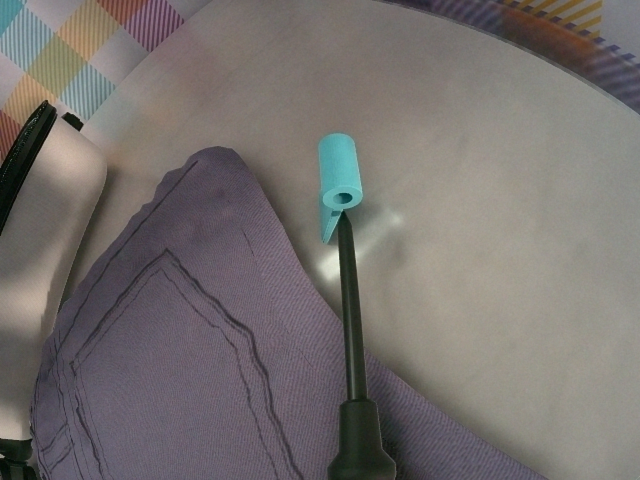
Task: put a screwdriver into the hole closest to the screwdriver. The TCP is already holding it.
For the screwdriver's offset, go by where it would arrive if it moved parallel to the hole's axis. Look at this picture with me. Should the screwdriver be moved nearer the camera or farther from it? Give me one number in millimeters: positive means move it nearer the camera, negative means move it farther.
+8.5 mm
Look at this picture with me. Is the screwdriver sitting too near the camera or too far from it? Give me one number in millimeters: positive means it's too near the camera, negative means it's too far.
-8.5 mm
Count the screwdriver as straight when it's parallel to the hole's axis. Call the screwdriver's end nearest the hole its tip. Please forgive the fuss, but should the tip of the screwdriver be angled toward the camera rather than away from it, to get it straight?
Yes
